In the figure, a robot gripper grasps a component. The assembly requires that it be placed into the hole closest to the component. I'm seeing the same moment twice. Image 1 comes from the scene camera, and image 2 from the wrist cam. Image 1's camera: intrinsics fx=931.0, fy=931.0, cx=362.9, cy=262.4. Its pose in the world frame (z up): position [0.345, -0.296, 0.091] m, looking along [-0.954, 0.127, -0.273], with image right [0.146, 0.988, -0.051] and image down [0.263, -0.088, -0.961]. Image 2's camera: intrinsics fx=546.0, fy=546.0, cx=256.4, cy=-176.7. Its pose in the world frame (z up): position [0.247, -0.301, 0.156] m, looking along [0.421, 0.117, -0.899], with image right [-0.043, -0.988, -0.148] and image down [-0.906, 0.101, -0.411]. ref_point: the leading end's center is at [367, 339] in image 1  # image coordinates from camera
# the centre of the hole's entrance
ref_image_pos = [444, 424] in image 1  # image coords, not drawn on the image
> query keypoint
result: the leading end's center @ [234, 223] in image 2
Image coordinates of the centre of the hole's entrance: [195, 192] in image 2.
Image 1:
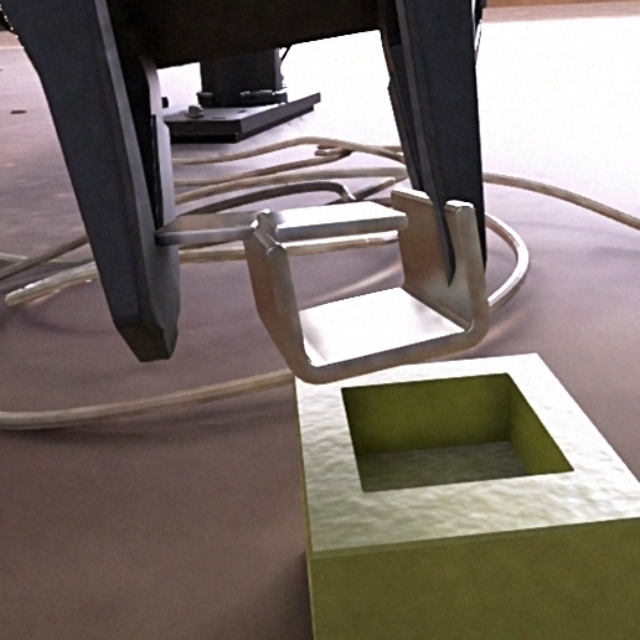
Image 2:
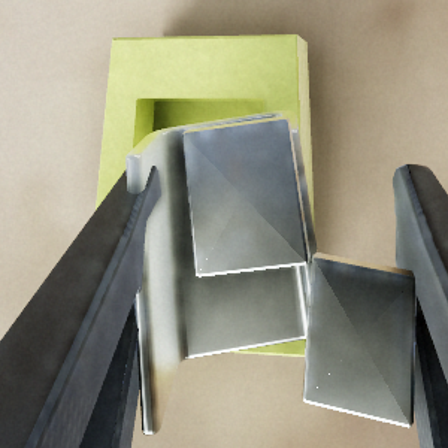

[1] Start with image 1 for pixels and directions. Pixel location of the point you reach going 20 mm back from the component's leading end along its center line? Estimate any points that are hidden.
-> [341, 197]
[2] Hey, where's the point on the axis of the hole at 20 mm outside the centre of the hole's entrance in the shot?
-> [440, 290]
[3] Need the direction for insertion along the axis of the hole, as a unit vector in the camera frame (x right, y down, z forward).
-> [0.05, 0.96, 0.27]
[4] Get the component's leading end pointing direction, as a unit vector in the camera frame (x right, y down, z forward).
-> [0.18, 0.97, 0.18]
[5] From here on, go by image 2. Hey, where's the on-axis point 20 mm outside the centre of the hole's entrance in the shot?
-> [165, 217]
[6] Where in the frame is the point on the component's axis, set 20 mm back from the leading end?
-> [224, 279]
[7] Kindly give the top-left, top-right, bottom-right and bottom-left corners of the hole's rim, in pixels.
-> [136, 98], [263, 98], [265, 304], [121, 297]
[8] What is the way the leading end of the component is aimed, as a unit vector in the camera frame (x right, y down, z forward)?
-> [0.03, 0.32, 0.95]
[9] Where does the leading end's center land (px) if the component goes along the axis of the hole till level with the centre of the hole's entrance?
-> [247, 206]
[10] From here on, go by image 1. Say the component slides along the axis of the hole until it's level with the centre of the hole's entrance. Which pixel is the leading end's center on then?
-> [372, 425]
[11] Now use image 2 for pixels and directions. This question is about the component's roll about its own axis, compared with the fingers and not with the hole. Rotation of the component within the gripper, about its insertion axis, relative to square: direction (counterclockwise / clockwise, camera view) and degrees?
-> counterclockwise, 9°
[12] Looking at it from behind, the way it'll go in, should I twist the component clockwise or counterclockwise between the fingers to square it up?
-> clockwise
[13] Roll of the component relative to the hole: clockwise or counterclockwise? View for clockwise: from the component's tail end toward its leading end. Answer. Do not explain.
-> Counterclockwise
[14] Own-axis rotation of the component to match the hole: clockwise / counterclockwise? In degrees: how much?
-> Clockwise, 8 deg
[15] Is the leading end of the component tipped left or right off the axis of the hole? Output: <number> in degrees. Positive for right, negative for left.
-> -7
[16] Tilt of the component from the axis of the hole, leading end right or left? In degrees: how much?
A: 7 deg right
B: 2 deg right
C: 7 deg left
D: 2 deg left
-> C
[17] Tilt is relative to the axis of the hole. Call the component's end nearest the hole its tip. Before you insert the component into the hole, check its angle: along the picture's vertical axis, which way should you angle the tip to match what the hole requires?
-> Down
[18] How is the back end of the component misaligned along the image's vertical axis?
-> Tilted down
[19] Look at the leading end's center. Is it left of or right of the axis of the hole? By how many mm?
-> Right, 10.2 mm
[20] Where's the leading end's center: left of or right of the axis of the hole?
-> Right
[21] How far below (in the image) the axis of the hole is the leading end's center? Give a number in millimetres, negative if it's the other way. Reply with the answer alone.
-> 2.0
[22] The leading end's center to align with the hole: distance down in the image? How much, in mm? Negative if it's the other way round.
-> -2.0
